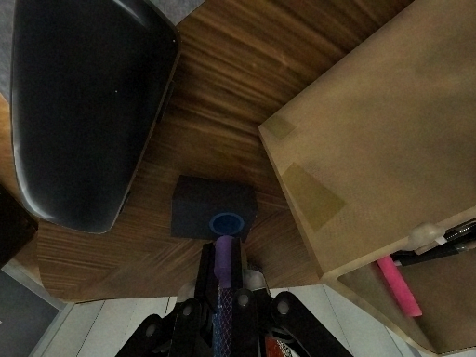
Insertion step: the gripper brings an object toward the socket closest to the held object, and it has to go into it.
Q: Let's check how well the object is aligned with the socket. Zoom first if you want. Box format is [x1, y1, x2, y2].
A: [160, 160, 290, 290]
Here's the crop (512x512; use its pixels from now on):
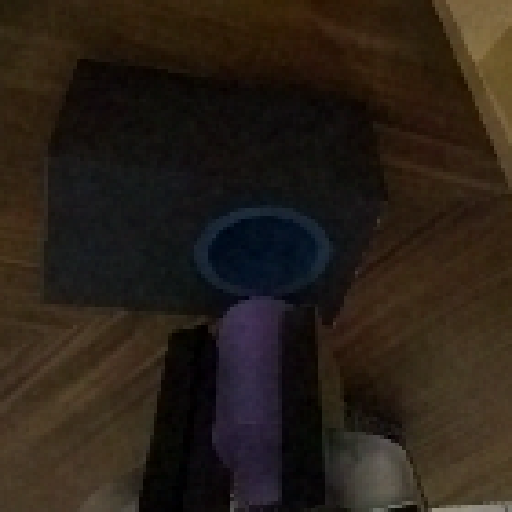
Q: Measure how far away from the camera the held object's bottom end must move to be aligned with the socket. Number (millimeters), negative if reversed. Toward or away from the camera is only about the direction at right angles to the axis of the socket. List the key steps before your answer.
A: Leading end at (263, 323), socket at (263, 254)
Gap along the axis ≈ 8.6 mm
Pushed straight in, it lands at (262, 287)
Its miss has a component of 33.2 px further from the camera
Scale that way ≈ 3.12 px/mm
Offset = 33.2 / 3.12 = 10.6 mm
Answer: -10.6
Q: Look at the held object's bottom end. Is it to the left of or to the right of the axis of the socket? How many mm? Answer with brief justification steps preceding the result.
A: Leading end at (263, 323), socket at (263, 254)
Gap along the axis ≈ 8.6 mm
Pushed straight in, it lands at (262, 287)
Its miss has a component of 1.5 px to the left
Scale that way ≈ 4.8 px/mm
Offset = 1.5 / 4.8 = 0.3 mm
Answer: left, 0.3 mm
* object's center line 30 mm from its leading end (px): (261, 474)
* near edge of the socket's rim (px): (262, 216)
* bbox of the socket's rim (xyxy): [208, 216, 317, 289]
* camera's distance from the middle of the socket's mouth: 14.8 cm
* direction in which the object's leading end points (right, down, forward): [-0.04, -0.54, 0.84]
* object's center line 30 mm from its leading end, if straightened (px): (266, 477)
